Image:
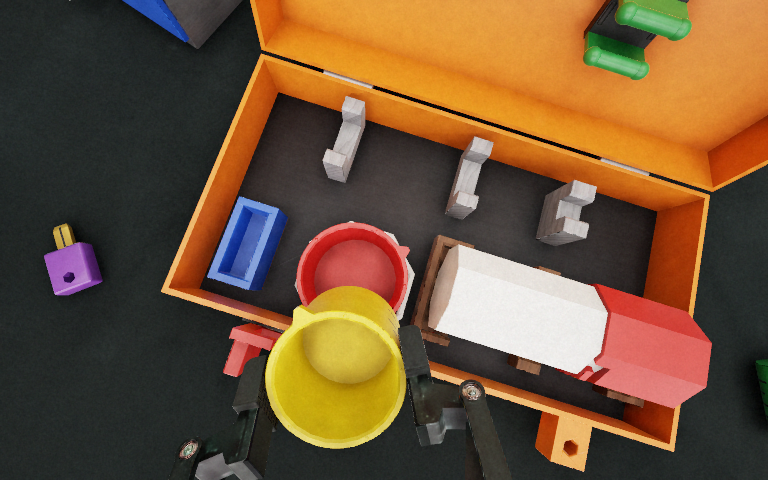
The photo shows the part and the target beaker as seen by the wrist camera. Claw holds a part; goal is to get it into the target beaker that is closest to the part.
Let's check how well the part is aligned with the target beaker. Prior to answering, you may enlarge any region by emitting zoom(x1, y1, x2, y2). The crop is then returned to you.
zoom(130, 100, 510, 480)
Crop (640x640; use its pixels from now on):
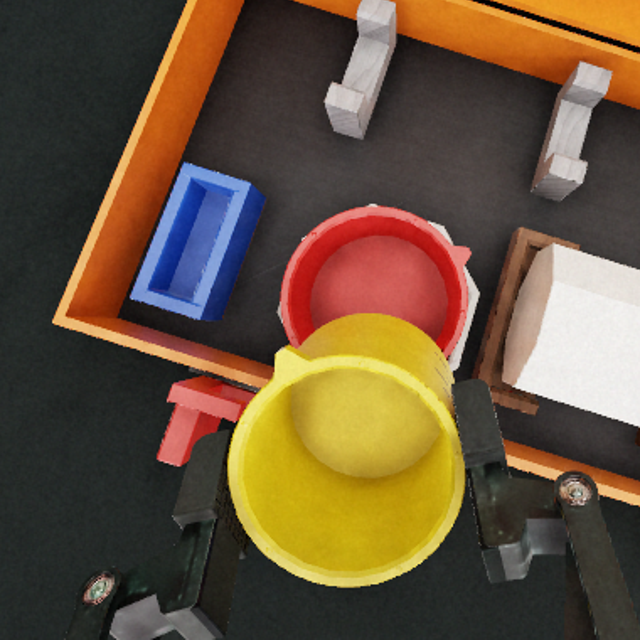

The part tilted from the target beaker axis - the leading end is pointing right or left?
right

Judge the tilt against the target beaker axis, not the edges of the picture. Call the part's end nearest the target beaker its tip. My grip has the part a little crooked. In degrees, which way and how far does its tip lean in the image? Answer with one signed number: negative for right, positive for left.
-3°

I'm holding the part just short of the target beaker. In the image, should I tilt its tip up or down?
Down

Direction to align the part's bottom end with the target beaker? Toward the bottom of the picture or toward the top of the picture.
up

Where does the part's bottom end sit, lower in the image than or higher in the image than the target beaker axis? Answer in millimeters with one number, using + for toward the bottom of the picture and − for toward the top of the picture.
+28.1

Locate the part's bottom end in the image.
[369, 398]

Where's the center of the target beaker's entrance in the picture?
[375, 297]

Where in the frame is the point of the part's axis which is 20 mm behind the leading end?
[360, 427]

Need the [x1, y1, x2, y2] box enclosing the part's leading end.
[283, 313, 455, 481]

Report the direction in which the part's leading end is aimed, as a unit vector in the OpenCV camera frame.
[0.00, -0.06, 1.00]

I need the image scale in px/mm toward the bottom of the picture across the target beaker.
3.4

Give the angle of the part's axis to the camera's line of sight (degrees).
20

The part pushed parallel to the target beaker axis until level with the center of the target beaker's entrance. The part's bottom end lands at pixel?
[370, 395]

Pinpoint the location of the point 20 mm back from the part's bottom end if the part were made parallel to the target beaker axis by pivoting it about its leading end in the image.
[365, 408]
